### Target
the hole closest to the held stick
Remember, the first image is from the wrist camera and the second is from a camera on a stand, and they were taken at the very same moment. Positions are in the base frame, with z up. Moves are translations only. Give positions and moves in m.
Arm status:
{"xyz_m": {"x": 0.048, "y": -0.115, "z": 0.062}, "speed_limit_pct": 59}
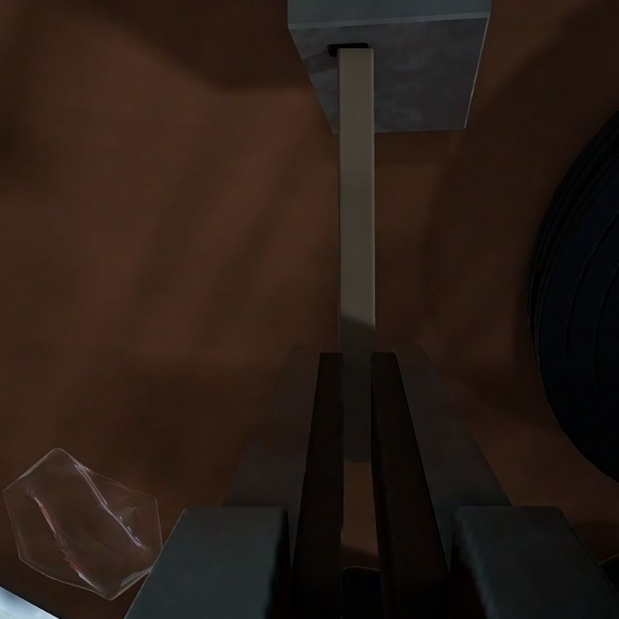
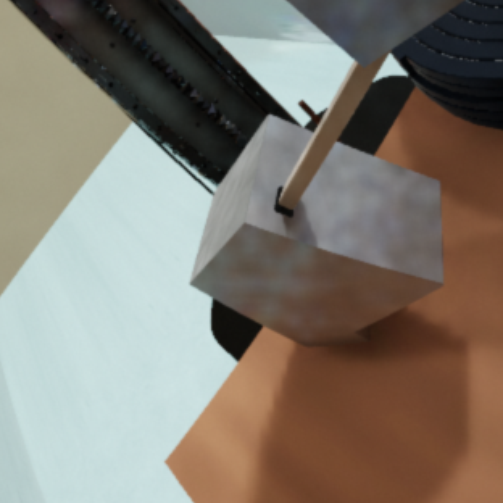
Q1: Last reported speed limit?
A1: 59%

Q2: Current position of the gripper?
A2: {"x": 0.048, "y": -0.115, "z": 0.062}
